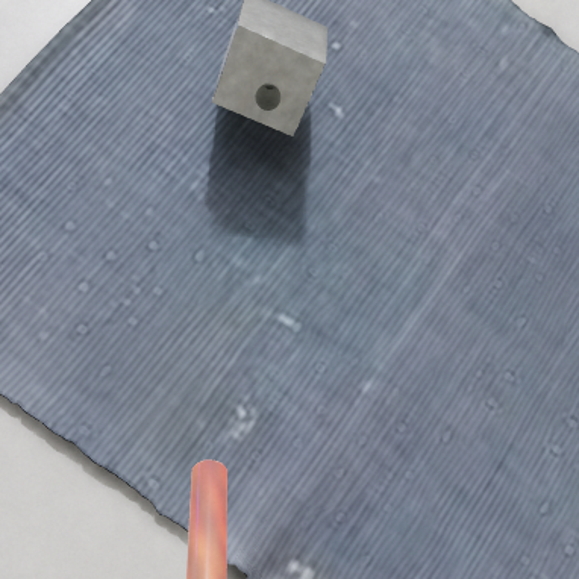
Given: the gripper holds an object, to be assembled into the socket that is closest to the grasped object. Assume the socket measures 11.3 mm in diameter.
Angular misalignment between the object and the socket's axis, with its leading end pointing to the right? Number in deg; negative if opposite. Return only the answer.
-5

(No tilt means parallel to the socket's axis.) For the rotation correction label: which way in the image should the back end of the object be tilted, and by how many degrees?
Left, 5°

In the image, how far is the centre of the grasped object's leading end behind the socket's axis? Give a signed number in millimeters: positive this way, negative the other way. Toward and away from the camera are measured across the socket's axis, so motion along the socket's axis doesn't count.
-2.8

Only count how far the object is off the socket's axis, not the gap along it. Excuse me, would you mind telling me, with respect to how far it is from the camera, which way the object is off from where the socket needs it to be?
Too near the camera
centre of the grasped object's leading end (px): (209, 470)
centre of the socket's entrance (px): (268, 97)
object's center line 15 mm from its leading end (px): (208, 520)
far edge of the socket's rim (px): (266, 110)
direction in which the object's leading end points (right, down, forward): [0.00, -0.75, 0.67]
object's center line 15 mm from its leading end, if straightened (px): (201, 521)
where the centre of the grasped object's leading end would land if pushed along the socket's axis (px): (268, 90)
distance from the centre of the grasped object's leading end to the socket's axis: 2.8 mm
